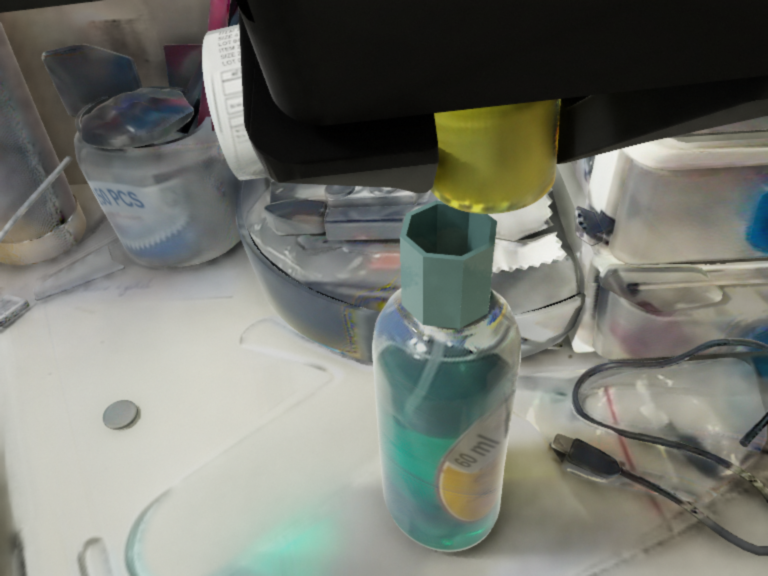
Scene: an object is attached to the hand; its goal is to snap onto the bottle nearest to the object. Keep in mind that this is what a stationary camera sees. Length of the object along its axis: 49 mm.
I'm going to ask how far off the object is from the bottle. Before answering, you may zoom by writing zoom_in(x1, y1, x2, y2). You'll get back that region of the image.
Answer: zoom_in(350, 70, 620, 340)
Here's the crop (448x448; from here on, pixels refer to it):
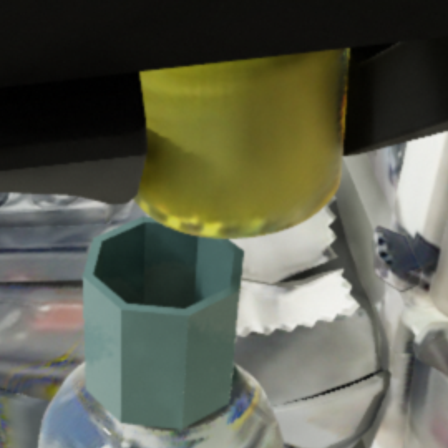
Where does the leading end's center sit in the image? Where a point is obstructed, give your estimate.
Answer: (231, 179)
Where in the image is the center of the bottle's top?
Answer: (164, 263)
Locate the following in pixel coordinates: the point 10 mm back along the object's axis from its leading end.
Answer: (231, 113)
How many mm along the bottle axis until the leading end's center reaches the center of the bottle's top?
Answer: 13.9 mm
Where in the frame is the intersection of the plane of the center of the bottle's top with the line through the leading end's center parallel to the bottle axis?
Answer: (224, 262)
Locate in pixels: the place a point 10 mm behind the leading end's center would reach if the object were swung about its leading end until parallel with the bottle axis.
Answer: (236, 113)
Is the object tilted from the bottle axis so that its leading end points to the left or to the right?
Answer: Right
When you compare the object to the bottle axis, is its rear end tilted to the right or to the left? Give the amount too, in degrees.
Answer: 4° left
